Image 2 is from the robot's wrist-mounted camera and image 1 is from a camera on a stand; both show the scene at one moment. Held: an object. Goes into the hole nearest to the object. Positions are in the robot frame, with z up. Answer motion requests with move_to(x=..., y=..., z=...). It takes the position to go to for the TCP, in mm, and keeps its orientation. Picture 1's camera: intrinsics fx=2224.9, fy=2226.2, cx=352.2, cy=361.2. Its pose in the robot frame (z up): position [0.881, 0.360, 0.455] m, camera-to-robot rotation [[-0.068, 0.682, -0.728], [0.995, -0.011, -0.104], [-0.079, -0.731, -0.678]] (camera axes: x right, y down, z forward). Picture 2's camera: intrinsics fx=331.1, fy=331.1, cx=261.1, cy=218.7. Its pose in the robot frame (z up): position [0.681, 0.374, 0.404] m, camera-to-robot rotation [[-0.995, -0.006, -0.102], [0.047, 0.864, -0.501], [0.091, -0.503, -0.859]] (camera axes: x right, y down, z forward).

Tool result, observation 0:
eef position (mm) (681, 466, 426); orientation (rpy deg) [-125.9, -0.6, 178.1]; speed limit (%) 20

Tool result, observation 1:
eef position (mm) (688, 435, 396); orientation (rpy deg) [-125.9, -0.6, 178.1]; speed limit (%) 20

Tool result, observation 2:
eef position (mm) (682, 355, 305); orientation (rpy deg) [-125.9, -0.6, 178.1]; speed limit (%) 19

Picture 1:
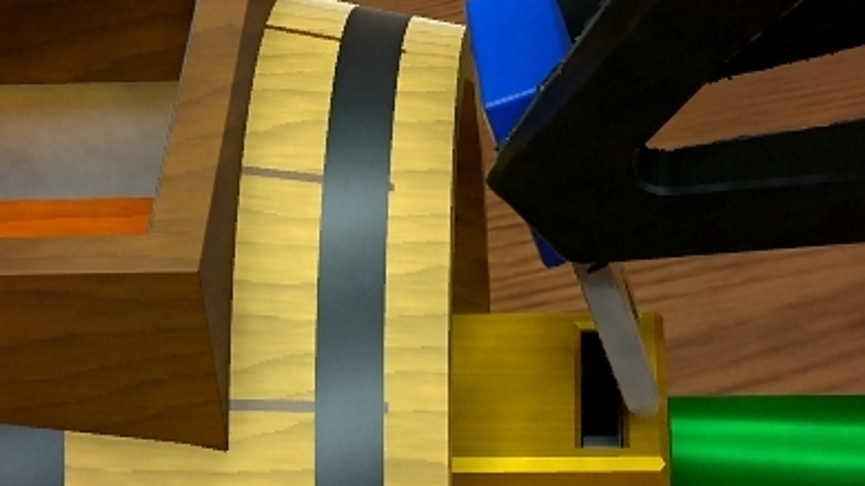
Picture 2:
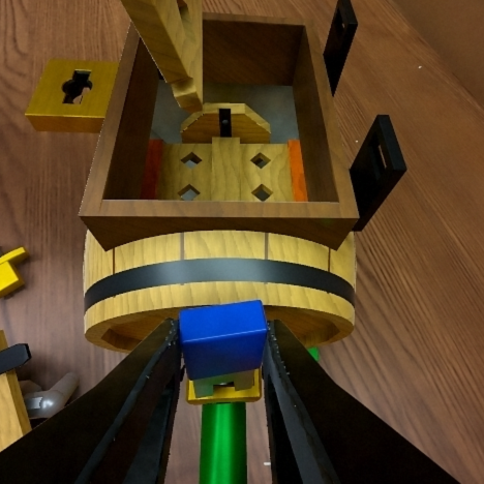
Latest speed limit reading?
19%
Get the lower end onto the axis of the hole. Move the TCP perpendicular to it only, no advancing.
move_to(x=682, y=351, z=305)
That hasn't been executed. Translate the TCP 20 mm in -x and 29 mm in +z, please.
move_to(x=662, y=355, z=334)
